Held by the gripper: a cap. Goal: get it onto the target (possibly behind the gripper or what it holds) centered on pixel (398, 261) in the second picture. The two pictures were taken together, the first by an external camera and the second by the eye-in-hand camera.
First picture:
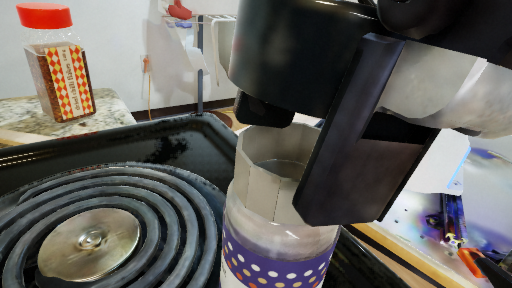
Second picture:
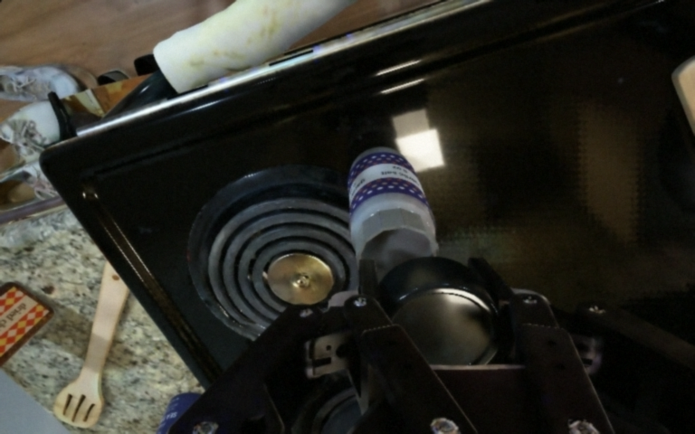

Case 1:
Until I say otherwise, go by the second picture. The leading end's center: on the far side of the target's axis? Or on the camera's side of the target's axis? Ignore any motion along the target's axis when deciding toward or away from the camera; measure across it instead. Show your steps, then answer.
The second picture: leading end at [427, 302], target at [398, 261]
The first picture: leading end at [311, 91], target at [294, 146]
Let g be the gap along the axis, d the offset away from the second picture's camera, and s the offset to the right in the second picture
s ≈ 8.2 mm
In the second picture it looks 18.6 mm out along the axis: 0.59 g + 0.81 d - 0.03 s = 18.6
In the first picture it looks 15.0 mm out along the axis: 0.86 g - 0.36 d - 0.35 s = 15.0
Solving: g = 23.4 mm, d = 6.2 mm
Answer: Far side
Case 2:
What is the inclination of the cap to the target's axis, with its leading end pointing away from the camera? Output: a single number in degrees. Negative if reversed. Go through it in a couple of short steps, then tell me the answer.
Leading end at [427, 302]
20 mm back along its center line: [438, 335]
If it were straight, that would be at [438, 339]
The difference has a component of 4.0 px towards the camera
At about 1.97 px/mm, that's 4.0 / 1.97 = 2.0 mm
Its rear end leans asin(2.0 / 20) = 6° that way, so its leading end points away from the camera
Answer: 6
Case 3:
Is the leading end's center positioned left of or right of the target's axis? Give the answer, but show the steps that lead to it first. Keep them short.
Leading end at [427, 302], target at [398, 261]
Gap along the axis ≈ 23.4 mm
Pushed straight on, it lands at [418, 268]
Its miss has a component of 17.7 px right
Scale that way ≈ 2.16 px/mm
Offset = 17.7 / 2.16 = 8.2 mm
Answer: Right
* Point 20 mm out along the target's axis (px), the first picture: [305, 90]
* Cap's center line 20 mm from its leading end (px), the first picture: [336, 8]
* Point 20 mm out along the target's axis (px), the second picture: [404, 289]
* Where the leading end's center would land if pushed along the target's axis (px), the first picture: [295, 164]
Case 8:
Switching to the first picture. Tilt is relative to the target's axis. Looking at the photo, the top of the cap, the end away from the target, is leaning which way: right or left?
right
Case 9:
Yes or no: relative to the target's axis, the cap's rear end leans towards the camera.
No
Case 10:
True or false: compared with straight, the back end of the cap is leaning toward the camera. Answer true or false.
false
